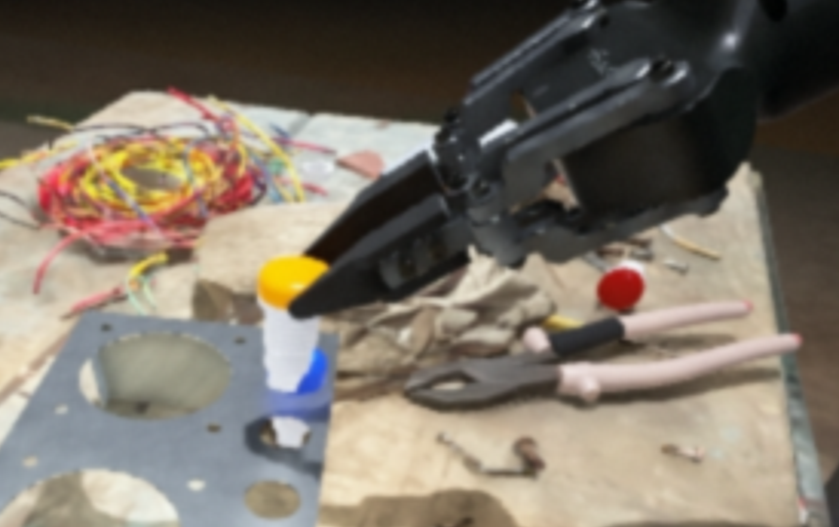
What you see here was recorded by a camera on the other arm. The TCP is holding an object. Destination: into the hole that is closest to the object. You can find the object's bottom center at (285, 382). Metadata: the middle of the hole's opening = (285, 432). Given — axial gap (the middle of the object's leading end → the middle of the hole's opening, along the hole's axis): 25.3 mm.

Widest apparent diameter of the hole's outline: 51 px
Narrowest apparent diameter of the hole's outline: 32 px
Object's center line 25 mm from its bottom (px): (291, 329)
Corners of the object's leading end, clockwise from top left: (277, 370), (304, 376), (294, 395), (266, 389)
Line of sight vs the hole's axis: 51°
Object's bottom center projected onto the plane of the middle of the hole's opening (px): (281, 431)
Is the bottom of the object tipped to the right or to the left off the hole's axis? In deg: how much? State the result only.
1° left
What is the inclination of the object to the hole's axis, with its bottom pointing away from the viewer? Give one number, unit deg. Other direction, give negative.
0
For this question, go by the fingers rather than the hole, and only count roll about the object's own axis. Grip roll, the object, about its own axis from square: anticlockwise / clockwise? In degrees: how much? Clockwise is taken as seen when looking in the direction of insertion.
Unclear from this view: probably between 37° clockwise and 3° clockwise. I'd look again from closer, or from another side.
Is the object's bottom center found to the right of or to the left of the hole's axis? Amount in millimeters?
1.5 mm left
